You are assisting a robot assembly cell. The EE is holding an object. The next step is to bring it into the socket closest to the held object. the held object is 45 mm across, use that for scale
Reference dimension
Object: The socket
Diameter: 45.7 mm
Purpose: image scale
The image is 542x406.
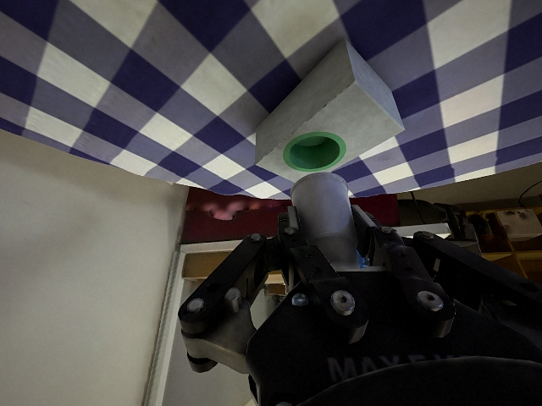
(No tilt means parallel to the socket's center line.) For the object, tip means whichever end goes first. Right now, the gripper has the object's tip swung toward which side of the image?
Left

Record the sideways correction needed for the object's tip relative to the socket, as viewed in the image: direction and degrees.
Right, 2°

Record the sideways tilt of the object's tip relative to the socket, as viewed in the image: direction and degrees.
Left, 2°

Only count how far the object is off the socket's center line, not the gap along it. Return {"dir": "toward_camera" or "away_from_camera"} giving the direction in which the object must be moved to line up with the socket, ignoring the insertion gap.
{"dir": "away_from_camera"}

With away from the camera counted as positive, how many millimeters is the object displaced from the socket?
-5.6 mm

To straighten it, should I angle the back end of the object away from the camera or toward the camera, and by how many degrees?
Away from the camera, 12 degrees

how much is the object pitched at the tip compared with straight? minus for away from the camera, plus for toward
-12°

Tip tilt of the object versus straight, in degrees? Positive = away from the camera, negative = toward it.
+12°
